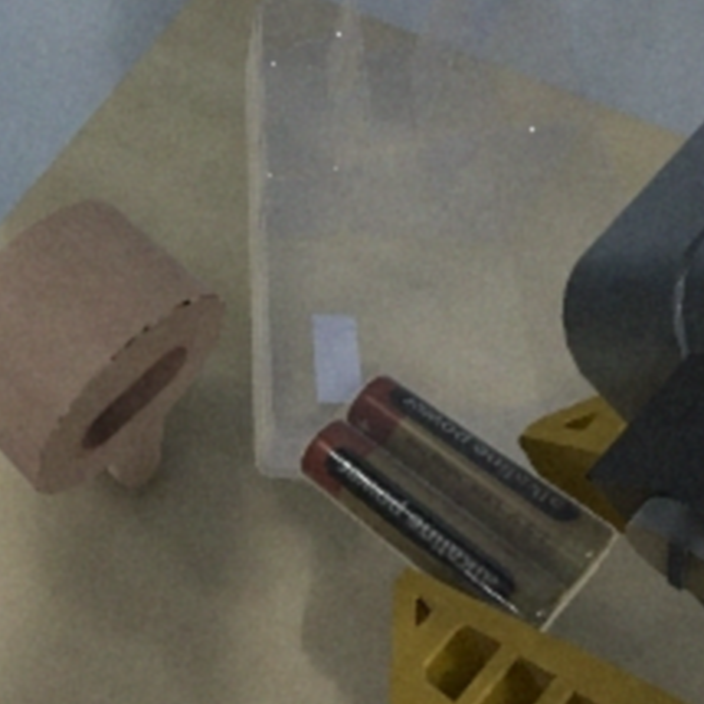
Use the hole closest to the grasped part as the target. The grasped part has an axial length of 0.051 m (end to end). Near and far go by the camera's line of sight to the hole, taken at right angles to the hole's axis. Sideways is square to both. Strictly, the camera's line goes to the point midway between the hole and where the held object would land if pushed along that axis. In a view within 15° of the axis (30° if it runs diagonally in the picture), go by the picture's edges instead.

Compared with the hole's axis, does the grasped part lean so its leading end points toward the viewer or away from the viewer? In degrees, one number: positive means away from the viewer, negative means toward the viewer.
13
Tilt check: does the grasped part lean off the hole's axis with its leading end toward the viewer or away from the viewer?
away
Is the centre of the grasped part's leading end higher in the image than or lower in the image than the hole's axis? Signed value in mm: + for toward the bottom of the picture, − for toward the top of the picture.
-26.7
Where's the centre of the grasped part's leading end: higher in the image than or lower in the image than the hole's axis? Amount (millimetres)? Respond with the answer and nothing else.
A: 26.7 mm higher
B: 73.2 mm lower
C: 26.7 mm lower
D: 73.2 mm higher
A
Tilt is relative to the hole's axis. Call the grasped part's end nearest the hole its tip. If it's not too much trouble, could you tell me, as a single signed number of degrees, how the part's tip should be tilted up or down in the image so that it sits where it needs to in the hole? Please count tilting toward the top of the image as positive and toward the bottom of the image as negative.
+3°
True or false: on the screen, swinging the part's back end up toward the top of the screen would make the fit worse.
True
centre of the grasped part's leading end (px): (339,418)
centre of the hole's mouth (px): (135,398)
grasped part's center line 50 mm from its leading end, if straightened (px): (553,604)
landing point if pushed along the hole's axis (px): (212,308)
